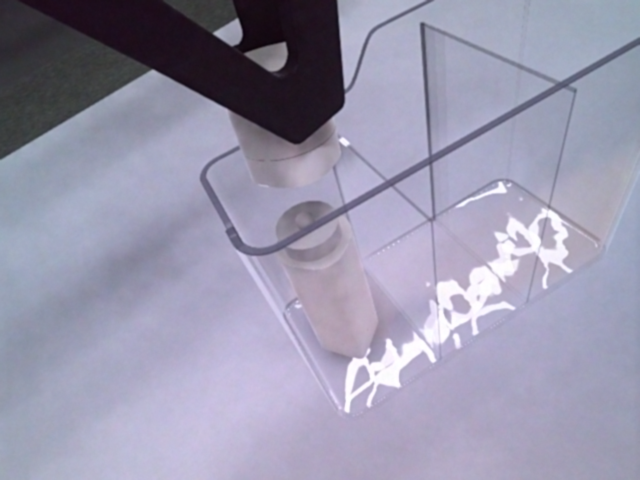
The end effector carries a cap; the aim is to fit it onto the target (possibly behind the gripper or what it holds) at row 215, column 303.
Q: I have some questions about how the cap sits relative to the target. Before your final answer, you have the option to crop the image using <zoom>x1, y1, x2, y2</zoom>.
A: <zoom>210, 100, 350, 240</zoom>
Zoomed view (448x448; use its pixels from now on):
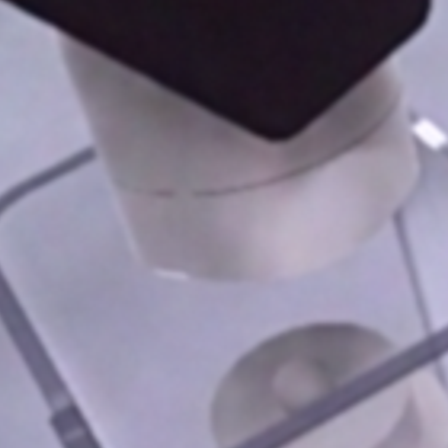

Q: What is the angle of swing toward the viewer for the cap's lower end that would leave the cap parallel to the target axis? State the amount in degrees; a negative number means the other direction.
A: -10

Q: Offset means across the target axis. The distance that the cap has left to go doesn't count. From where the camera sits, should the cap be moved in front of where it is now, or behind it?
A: in front

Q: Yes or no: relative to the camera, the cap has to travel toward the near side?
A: Yes

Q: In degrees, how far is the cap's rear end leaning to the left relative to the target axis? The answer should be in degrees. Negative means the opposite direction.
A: -3

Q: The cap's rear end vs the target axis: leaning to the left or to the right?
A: right

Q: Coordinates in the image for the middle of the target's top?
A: x=298, y=368

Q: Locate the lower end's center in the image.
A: x=274, y=202

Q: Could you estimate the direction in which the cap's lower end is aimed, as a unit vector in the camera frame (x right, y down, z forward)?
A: [0.22, 0.76, 0.61]

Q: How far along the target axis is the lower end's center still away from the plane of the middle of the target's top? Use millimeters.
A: 17.6 mm

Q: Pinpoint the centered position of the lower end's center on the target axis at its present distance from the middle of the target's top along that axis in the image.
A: x=241, y=221

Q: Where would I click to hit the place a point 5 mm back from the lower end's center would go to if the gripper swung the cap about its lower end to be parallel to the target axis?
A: x=257, y=154

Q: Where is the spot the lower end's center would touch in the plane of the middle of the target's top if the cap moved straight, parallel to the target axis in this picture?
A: x=327, y=351
